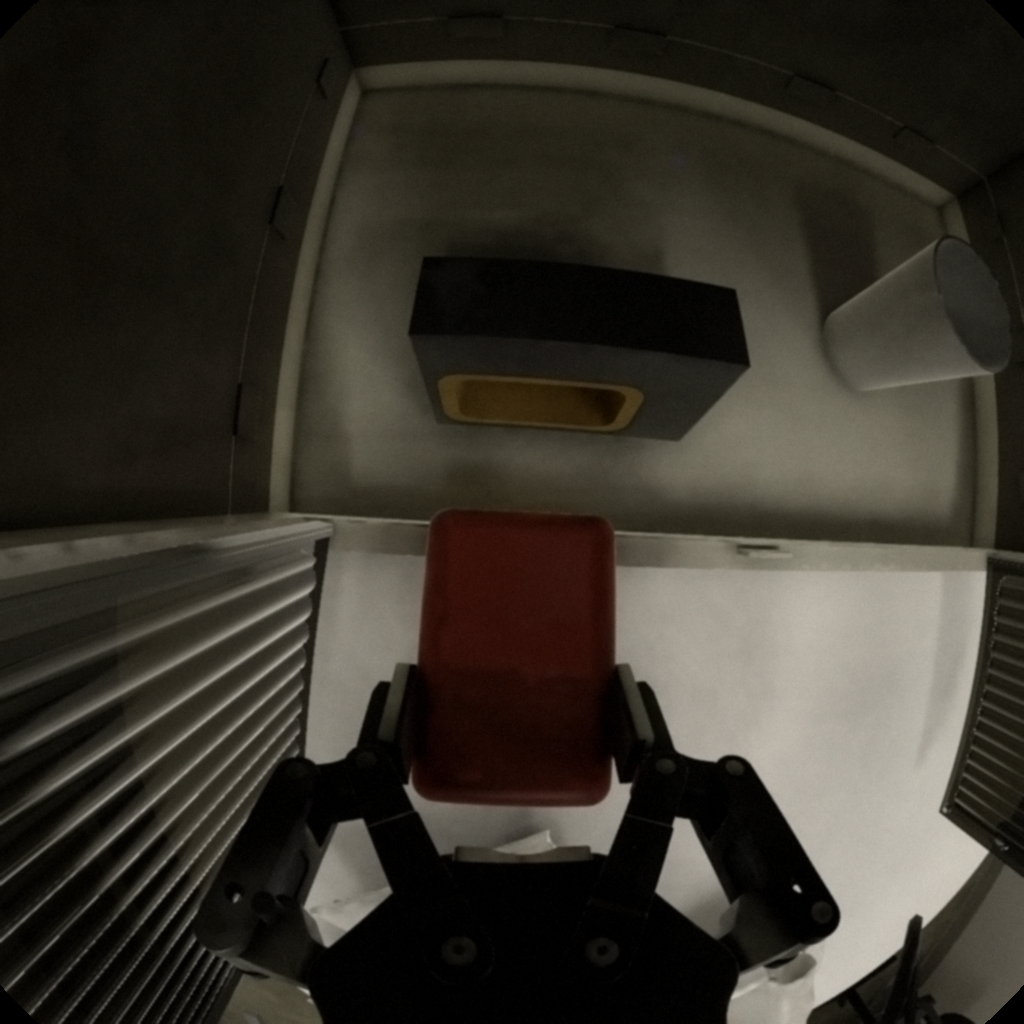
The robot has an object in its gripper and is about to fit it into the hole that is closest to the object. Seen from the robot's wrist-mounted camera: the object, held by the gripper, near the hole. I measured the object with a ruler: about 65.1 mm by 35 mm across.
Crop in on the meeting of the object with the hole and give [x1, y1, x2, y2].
[230, 360, 810, 940]
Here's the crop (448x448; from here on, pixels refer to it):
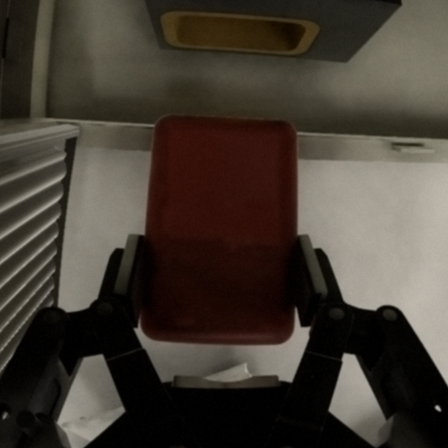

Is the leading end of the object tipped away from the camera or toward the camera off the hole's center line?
away

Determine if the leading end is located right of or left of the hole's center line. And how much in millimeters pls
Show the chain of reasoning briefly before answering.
Leading end at [225, 124], hole at [238, 34]
Gap along the axis ≈ 48.5 mm
Pushed straight in, it lands at [230, 31]
Its miss has a component of 8.9 px left
Scale that way ≈ 1.93 px/mm
Offset = 8.9 / 1.93 = 4.6 mm
=> left, 4.6 mm

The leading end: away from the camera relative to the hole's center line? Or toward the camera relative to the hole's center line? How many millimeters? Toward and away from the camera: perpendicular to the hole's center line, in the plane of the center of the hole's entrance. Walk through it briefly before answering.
Leading end at [225, 124], hole at [238, 34]
Gap along the axis ≈ 48.5 mm
Pushed straight in, it lands at [230, 31]
Its miss has a component of 2.4 px toward the camera
Scale that way ≈ 0.83 px/mm
Offset = 2.4 / 0.83 = 2.9 mm
=> toward, 2.9 mm

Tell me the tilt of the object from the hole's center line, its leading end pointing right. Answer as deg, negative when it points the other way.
-1

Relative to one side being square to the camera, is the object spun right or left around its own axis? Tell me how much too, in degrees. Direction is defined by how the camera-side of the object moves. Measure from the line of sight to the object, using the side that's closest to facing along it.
right, 2°
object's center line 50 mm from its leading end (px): [221, 230]
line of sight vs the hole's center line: 64°
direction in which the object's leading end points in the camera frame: [0.04, -0.94, 0.33]
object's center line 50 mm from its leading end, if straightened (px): [219, 230]
